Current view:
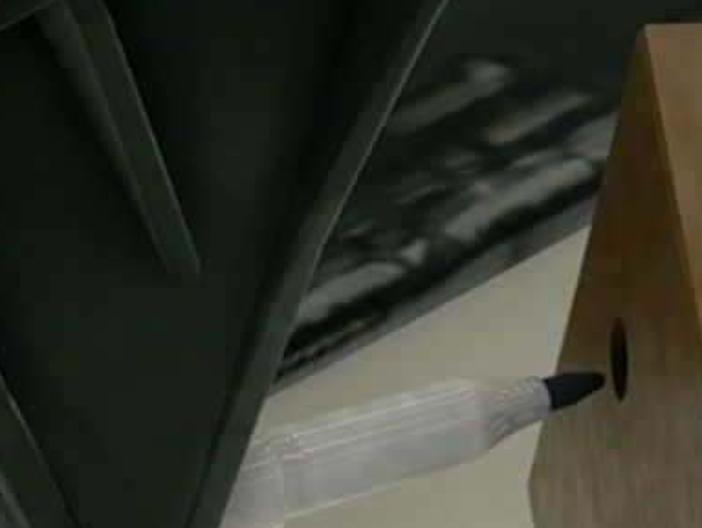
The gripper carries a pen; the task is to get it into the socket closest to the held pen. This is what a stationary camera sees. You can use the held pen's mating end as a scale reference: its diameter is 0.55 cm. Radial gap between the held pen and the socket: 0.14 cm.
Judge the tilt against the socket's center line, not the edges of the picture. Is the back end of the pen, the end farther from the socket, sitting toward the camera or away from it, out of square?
Toward the camera
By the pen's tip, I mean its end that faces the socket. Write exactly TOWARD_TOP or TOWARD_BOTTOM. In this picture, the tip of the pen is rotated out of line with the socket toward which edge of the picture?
TOWARD_TOP
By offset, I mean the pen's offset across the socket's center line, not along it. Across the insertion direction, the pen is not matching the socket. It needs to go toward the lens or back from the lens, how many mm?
Back from the lens, 1.5 mm.
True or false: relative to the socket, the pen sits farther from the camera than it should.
False
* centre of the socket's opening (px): [619, 358]
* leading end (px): [604, 378]
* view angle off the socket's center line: 78.2°
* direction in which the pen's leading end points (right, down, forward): [0.89, -0.26, 0.38]
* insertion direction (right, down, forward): [0.98, -0.04, 0.19]
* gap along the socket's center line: 0.18 cm
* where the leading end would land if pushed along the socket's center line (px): [623, 377]
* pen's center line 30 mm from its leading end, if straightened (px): [295, 390]
